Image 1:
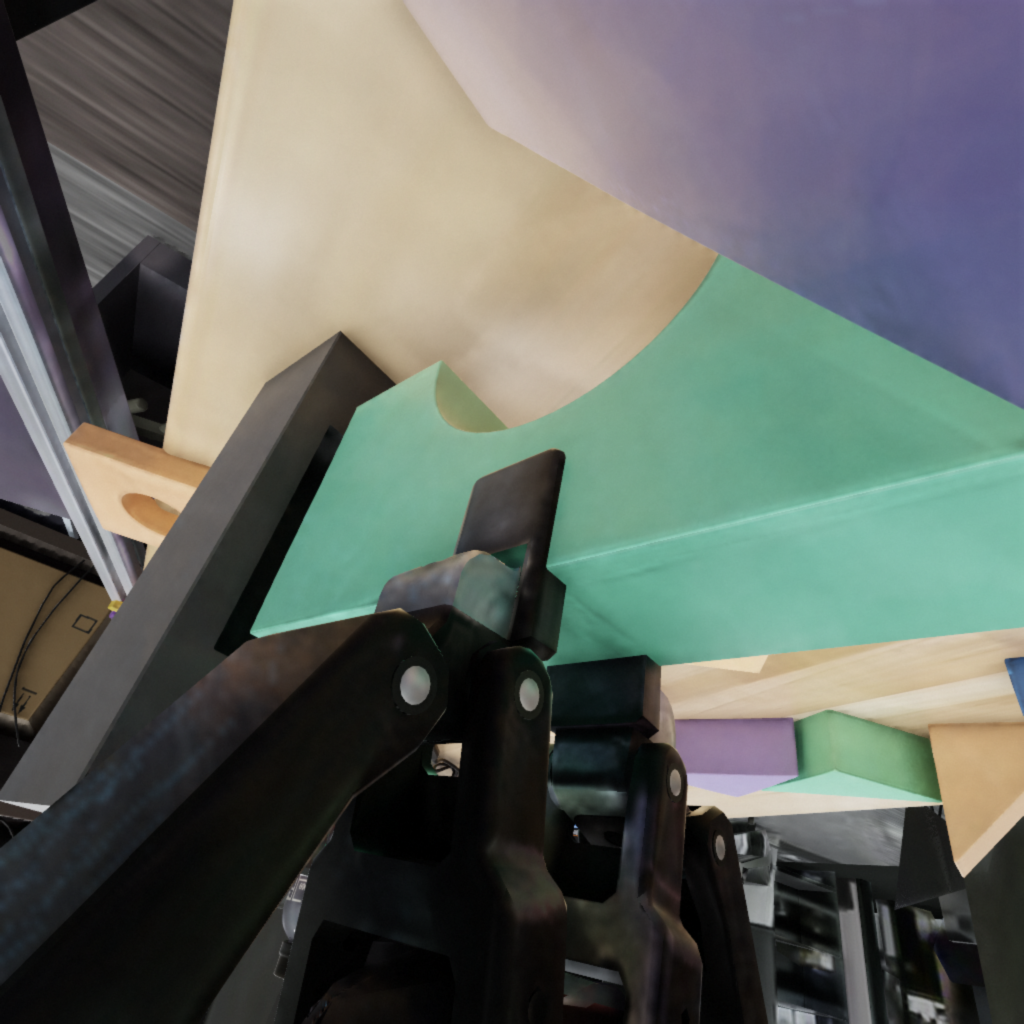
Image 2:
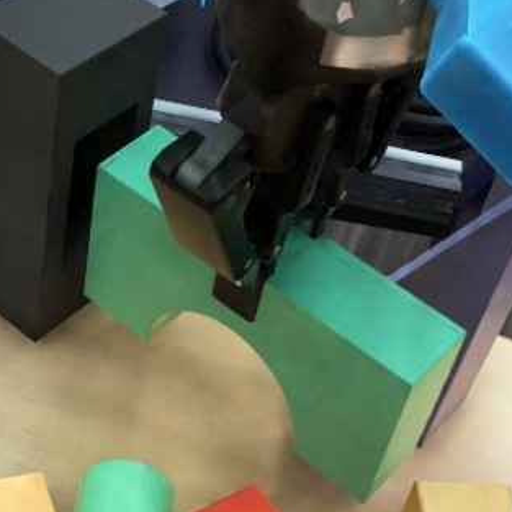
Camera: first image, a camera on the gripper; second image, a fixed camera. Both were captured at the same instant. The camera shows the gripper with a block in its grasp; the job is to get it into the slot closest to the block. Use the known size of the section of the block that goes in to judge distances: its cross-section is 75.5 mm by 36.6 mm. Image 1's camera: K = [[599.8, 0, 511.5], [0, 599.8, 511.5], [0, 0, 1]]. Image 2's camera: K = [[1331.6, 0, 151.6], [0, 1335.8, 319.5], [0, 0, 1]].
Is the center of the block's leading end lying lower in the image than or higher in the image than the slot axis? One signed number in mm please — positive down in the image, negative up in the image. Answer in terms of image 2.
1.6

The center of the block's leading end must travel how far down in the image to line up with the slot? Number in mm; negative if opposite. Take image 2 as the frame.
-1.6

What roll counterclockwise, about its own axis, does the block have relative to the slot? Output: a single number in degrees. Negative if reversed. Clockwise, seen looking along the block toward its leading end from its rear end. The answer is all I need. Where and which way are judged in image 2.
0.9

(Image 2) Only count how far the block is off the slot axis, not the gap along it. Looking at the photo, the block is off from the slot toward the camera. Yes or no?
No

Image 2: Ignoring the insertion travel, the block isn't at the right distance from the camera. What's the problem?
It's too far from the camera.

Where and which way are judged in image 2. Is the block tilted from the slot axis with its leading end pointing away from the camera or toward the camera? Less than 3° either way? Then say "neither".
neither
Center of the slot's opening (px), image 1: (331, 556)
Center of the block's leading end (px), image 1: (360, 540)
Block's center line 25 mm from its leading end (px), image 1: (421, 520)
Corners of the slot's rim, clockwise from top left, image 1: (330, 424), (413, 493), (333, 708), (212, 648)
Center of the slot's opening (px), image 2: (98, 192)
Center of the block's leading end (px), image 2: (118, 211)
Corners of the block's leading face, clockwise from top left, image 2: (96, 163), (157, 123), (138, 253), (82, 294)
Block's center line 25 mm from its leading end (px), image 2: (163, 243)
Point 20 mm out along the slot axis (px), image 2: (133, 217)
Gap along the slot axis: 12.1 mm
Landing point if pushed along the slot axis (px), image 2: (97, 196)
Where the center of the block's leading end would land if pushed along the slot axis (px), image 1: (334, 549)
